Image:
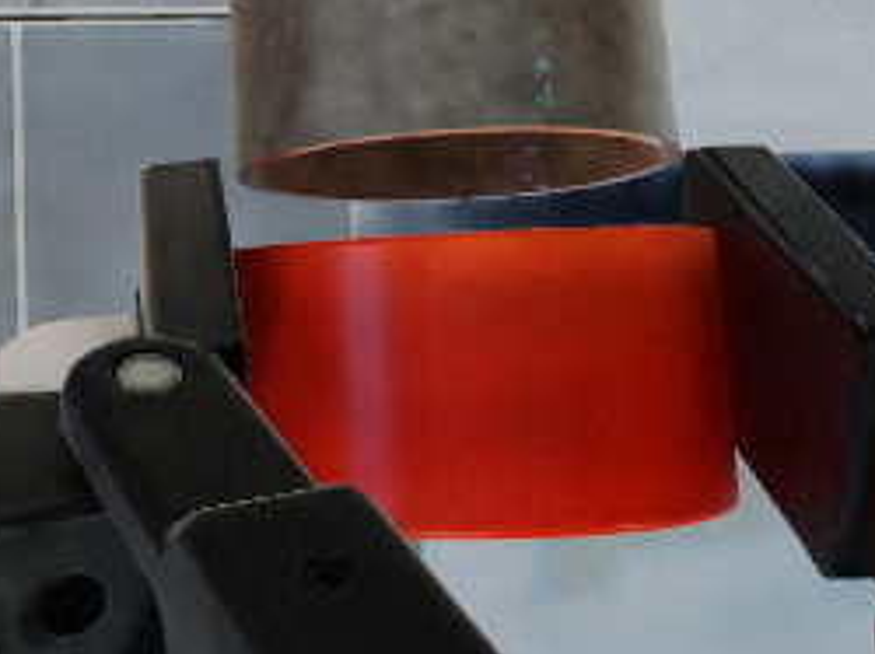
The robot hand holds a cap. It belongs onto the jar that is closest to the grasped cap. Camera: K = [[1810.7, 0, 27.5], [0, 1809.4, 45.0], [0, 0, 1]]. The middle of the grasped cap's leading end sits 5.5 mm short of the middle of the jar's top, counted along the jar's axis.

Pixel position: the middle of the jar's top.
[454, 169]

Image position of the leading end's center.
[459, 241]

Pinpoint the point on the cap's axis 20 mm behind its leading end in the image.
[476, 470]

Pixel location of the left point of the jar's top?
[236, 181]

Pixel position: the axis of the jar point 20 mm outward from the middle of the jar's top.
[471, 403]

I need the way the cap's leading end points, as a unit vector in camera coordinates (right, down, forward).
[-0.04, -0.99, 0.15]

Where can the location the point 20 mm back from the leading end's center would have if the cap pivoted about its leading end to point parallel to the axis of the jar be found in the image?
[476, 471]

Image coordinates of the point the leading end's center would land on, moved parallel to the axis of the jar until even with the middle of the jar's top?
[454, 179]

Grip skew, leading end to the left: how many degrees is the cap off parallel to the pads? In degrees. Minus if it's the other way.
+1

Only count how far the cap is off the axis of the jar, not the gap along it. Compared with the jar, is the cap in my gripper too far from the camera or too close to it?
It's too far from the camera.

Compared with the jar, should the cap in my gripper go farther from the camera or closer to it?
It should go closer to the camera.

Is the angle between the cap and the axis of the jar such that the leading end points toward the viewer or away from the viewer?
toward
